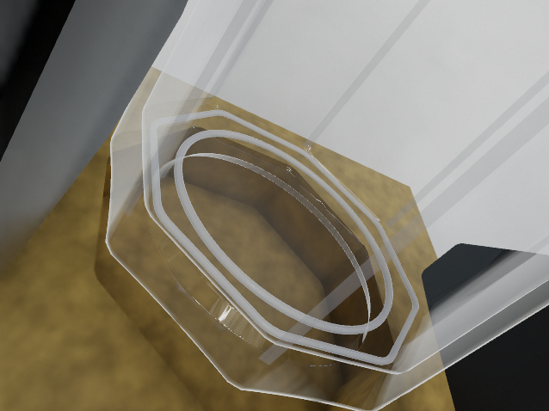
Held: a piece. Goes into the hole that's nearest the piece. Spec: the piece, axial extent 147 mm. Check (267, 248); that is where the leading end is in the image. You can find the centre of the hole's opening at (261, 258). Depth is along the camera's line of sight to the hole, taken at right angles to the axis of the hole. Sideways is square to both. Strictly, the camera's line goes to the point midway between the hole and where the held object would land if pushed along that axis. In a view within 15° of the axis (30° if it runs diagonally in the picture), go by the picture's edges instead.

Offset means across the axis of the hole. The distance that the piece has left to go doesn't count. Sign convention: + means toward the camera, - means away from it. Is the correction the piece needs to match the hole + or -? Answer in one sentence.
The correction is -.

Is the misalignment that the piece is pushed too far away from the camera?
No

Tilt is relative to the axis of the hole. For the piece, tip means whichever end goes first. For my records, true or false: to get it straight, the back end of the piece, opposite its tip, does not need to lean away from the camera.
True

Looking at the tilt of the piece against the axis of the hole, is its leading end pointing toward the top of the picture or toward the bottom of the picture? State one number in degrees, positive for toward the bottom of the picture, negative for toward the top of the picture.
3

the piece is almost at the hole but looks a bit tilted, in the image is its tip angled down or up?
its tip is angled down.

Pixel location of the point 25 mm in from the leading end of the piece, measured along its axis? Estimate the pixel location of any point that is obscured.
(349, 156)

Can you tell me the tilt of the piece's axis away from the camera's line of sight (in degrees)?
59 degrees

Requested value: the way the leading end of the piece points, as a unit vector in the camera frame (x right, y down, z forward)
[-0.58, 0.67, 0.46]

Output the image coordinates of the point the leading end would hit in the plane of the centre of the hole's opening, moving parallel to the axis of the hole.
(246, 268)

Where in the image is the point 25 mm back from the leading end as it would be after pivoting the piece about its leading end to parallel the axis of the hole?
(350, 166)
